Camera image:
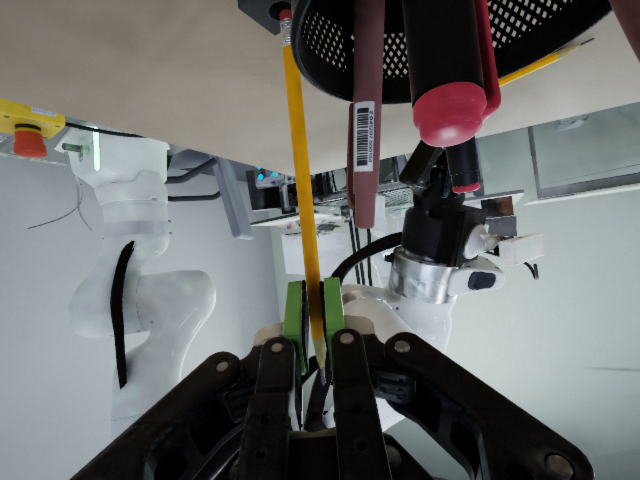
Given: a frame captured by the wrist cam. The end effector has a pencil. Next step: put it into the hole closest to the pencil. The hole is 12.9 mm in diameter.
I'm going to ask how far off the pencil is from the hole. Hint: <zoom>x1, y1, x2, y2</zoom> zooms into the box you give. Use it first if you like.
<zoom>230, 0, 330, 100</zoom>
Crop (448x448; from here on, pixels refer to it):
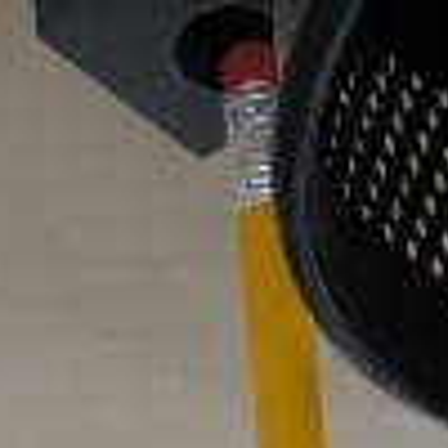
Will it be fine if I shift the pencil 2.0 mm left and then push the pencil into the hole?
No. Tilt the pencil's back end 4 deg closer to the camera, pivoting on its leading end. Then make that move, and slide it straight in.
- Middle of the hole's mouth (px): x=232, y=51
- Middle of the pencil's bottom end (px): x=252, y=58
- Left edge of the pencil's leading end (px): x=221, y=60
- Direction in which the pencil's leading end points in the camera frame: [-0.10, -0.99, -0.06]
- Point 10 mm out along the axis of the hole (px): x=242, y=143
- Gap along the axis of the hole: 1.5 mm
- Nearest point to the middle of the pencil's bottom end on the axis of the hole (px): x=234, y=65
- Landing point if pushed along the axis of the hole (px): x=251, y=44
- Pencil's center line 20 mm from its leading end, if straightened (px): x=273, y=243
